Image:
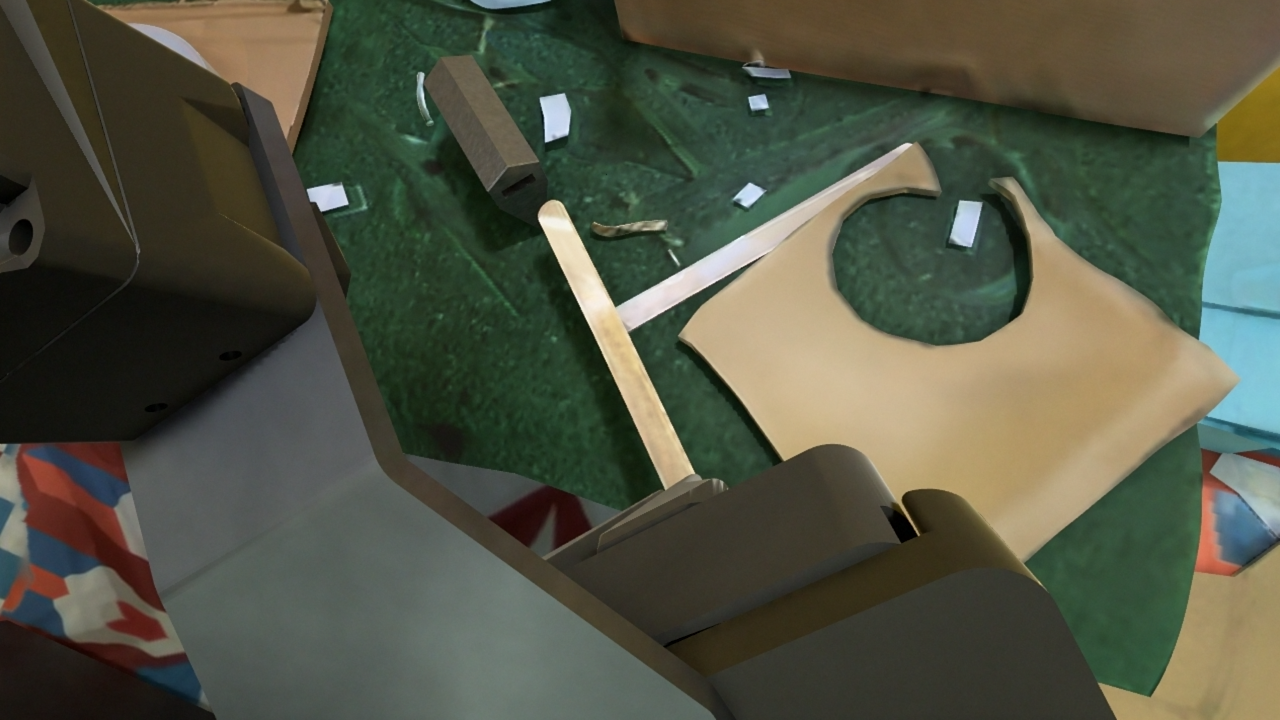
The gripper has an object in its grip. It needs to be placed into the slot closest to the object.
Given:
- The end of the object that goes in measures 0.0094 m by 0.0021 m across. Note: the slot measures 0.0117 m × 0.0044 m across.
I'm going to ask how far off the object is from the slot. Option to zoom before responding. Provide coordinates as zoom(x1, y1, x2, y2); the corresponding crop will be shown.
zoom(450, 130, 620, 300)
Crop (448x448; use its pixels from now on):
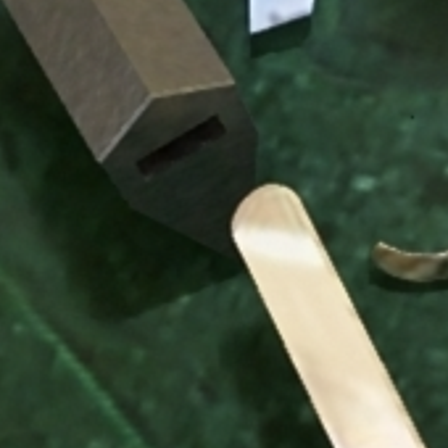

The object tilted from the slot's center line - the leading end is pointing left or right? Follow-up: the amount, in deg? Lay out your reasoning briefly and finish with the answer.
Leading end at (255, 196)
30 mm back along its center line: (352, 401)
If it were straight, that would be at (376, 390)
The difference has a component of 26.2 px left
At about 8.7 px/mm, that's 26.2 / 8.7 = 3.0 mm
Its rear end leans asin(3.0 / 30) = 6° that way, so its leading end points right
=> Right, 6°

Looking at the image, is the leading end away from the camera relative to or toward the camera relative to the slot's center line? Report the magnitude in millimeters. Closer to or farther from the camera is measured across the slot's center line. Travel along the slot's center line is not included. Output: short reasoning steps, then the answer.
Leading end at (255, 196), slot at (181, 147)
Gap along the axis ≈ 10.4 mm
Pushed straight in, it lands at (216, 133)
Its miss has a component of 5.9 px away from the camera
Scale that way ≈ 5.07 px/mm
Offset = 5.9 / 5.07 = 1.2 mm
=> Away, 1.2 mm

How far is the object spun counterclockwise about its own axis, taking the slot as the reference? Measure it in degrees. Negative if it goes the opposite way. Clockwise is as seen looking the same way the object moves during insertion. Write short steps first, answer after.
Across its leading end, its midline runs from (233, 215) to (278, 177)
Matched to the slot, that would run from (227, 210) to (284, 183)
So it's rolled about 23° counterclockwise
=> 23

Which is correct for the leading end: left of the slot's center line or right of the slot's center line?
Right

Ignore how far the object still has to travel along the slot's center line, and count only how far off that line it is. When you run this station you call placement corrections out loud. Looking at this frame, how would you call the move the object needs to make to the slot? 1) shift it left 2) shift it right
1
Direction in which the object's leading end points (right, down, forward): [-0.42, -0.86, 0.30]
